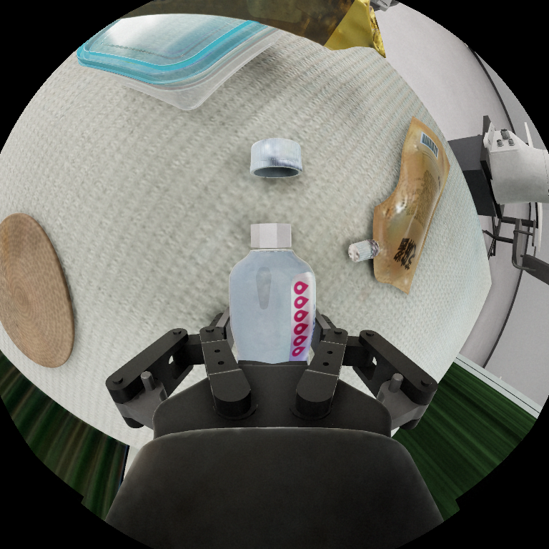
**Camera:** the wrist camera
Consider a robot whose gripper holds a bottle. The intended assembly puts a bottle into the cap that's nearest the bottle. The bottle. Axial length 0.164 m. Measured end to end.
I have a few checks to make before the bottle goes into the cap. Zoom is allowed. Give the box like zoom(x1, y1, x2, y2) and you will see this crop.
zoom(150, 140, 370, 360)
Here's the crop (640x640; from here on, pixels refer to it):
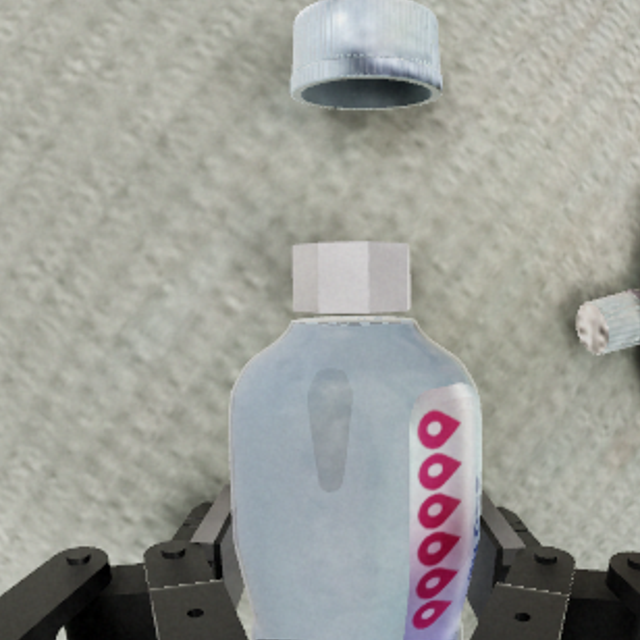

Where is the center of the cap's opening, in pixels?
(366, 94)

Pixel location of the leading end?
(352, 244)

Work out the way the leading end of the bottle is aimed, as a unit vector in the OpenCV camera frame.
[0.00, -0.98, -0.20]

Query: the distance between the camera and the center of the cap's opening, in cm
12.6 cm

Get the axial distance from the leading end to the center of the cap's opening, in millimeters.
31 mm

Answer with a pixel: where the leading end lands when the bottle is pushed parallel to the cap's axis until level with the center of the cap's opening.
(352, 98)

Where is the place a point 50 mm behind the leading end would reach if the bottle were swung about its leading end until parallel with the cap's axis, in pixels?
(353, 468)

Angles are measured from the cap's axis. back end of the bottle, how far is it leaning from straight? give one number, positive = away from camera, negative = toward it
-3°

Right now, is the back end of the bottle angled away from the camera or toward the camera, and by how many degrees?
Toward the camera, 3 degrees

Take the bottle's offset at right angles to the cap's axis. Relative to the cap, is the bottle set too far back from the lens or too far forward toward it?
Too far back from the lens, 4 mm.
